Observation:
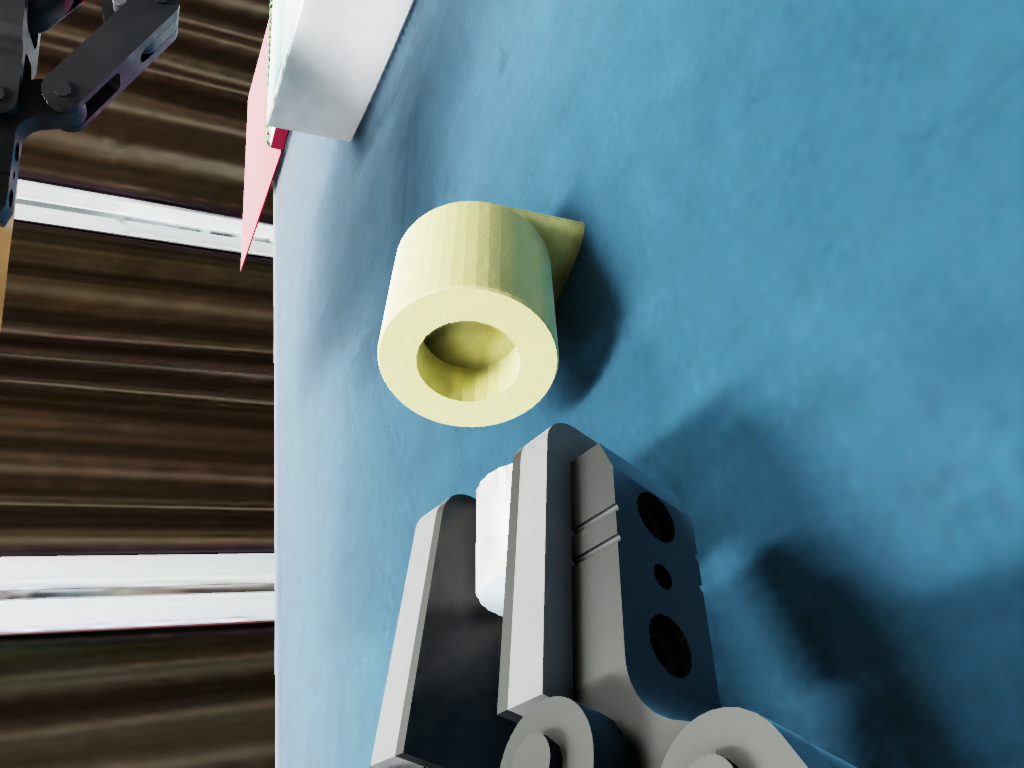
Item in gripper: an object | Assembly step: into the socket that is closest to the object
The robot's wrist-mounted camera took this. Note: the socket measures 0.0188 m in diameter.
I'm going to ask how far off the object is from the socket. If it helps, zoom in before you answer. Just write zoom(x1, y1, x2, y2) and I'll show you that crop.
zoom(320, 190, 710, 580)
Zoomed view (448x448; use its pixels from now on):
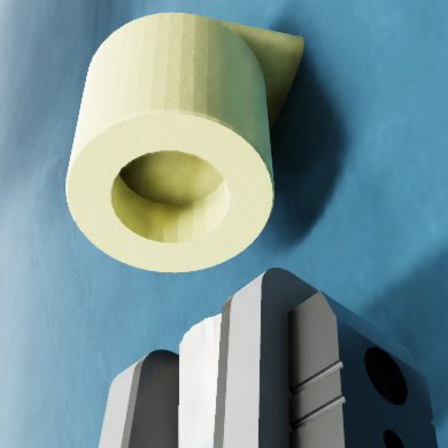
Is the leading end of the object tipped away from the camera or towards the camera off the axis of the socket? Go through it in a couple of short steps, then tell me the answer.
If it were straight, the object would be seen about 49° from end-on
It's seen about 55° from end-on
Its rear end leans 55 - 49 = 6° away from the camera, so its leading end points towards the camera
=> Towards
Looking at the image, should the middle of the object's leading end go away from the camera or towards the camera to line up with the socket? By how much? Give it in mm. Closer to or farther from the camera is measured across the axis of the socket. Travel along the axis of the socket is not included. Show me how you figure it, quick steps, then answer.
Leading end at (241, 347), socket at (170, 198)
Gap along the axis ≈ 33.3 mm
Pushed straight in, it lands at (235, 184)
Its miss has a component of 14.6 px towards the camera
Scale that way ≈ 4.97 px/mm
Offset = 14.6 / 4.97 = 2.9 mm
=> Away, 2.9 mm
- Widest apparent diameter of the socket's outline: 120 px
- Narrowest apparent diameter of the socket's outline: 92 px
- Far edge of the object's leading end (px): (238, 381)
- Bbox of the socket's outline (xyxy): [110, 150, 230, 243]
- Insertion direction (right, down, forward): [-0.01, -0.65, 0.76]
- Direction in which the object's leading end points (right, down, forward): [-0.03, -0.73, 0.68]
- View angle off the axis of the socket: 39°
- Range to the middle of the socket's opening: 13.8 cm
